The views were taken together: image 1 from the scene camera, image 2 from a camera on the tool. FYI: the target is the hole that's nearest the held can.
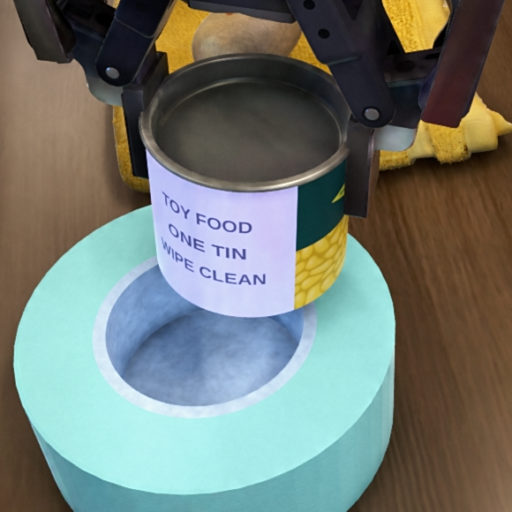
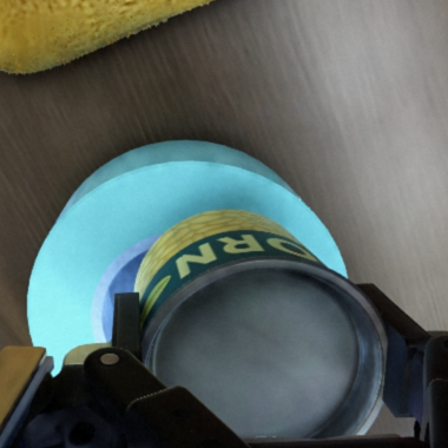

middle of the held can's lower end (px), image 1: [251, 247]
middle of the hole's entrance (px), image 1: [204, 323]
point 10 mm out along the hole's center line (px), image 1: [201, 304]
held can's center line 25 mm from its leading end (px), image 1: [251, 192]
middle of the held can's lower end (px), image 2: [223, 295]
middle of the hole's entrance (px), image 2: [185, 320]
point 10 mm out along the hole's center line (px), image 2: [186, 332]
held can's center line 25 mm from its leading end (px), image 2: [237, 326]
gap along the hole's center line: 20 mm
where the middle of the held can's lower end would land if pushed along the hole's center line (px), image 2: [217, 274]
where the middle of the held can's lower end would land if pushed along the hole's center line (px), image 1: [256, 285]
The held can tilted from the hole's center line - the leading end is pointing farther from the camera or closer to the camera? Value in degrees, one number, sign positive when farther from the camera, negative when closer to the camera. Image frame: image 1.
-0.8
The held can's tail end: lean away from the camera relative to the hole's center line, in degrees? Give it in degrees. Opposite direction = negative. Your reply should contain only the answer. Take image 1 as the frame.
0.8
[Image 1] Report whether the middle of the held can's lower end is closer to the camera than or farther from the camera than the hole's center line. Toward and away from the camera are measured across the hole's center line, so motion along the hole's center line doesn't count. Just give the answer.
farther
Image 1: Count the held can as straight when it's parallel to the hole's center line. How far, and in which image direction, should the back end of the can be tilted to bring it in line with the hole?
4.7° to the left
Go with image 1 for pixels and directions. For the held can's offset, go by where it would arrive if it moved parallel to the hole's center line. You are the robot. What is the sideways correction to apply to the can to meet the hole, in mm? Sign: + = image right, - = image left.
-20 mm
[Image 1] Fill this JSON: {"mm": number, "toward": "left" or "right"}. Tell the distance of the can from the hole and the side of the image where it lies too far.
{"mm": 20, "toward": "right"}
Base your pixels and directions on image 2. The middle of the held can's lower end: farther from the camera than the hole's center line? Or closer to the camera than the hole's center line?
closer
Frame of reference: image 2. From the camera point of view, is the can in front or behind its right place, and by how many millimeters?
In front, 18 mm
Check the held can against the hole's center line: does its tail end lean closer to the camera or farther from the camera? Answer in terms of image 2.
closer
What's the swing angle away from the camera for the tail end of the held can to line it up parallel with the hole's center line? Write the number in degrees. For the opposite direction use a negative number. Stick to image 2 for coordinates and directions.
2.0
